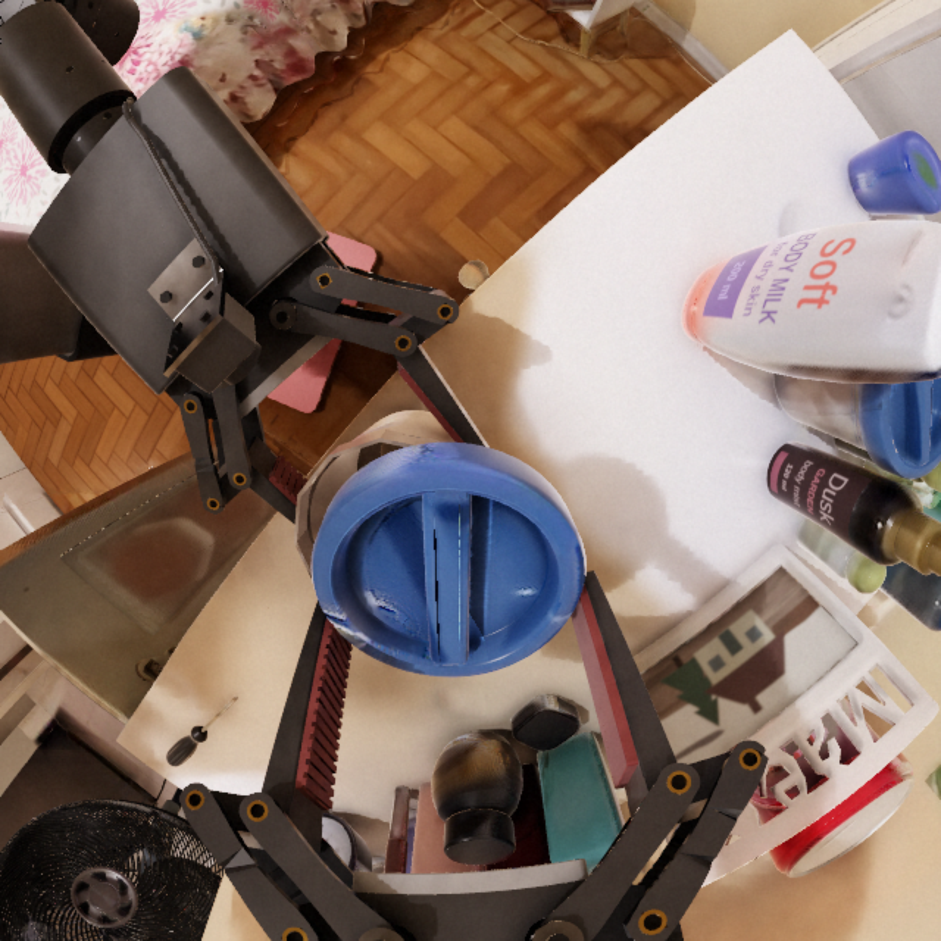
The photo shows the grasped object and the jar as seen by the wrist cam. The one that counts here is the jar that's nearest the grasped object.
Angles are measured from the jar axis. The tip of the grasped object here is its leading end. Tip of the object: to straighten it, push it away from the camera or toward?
Away

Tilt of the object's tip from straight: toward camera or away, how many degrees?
Toward, 9°

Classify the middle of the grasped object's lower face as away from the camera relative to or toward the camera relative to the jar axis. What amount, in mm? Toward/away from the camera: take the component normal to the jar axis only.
toward, 5.1 mm

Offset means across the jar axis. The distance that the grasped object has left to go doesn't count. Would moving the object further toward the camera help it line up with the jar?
No

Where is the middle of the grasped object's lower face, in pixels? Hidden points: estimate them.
[447, 558]

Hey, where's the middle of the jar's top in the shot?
[391, 540]

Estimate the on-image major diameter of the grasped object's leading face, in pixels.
253 px

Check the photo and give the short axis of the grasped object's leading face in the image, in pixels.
204 px

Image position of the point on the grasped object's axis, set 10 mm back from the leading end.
[447, 577]

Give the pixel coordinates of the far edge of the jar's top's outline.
[378, 622]

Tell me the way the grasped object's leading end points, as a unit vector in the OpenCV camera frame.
[-0.04, -0.44, 0.90]

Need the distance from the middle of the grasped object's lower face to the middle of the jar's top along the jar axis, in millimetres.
15.8 mm

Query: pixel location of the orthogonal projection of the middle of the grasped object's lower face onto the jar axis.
[384, 560]

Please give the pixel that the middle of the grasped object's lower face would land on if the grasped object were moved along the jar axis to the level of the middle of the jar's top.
[448, 539]

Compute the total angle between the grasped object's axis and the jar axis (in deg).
9°
